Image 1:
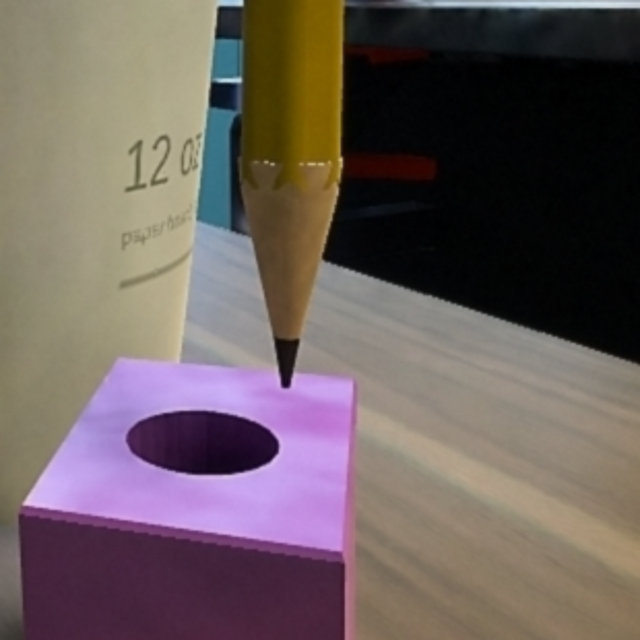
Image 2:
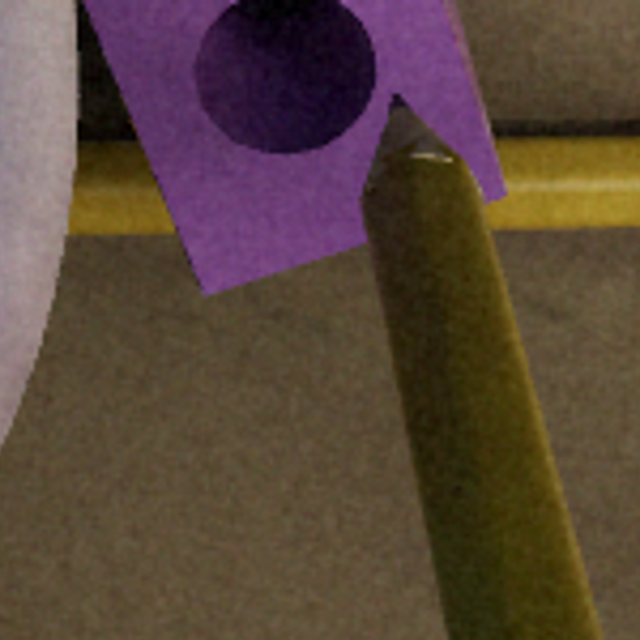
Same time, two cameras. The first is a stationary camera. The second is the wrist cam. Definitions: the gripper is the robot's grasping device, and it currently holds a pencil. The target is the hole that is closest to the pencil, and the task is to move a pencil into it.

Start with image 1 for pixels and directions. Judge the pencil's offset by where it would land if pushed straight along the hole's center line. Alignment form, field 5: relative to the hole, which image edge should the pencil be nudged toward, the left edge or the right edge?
Left edge

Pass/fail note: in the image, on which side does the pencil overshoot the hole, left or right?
Right

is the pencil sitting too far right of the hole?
yes

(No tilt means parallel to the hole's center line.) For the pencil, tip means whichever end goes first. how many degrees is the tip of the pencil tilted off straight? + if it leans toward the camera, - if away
+4°

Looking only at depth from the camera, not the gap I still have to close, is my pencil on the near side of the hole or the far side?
It's on the near side.
